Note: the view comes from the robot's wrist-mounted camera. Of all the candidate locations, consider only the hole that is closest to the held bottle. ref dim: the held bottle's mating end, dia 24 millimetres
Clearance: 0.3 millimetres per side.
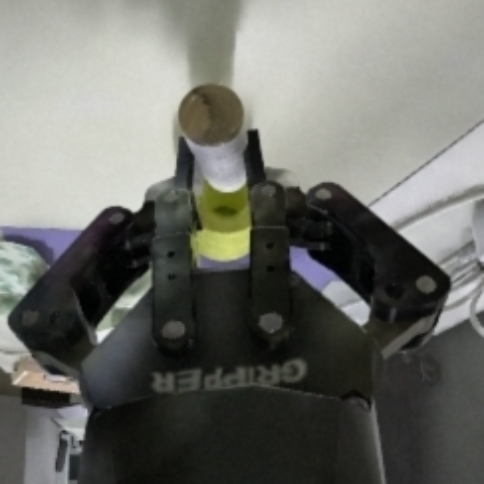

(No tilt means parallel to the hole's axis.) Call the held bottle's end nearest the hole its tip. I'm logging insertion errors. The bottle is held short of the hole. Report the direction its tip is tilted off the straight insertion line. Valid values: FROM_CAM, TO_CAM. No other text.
FROM_CAM
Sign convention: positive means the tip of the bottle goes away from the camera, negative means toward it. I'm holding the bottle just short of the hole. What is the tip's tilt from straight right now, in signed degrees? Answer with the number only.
18.0
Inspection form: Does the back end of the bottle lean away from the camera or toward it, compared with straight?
The back end leans 18.0° toward the camera.
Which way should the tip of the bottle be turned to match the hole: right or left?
Left
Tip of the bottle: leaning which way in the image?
Right
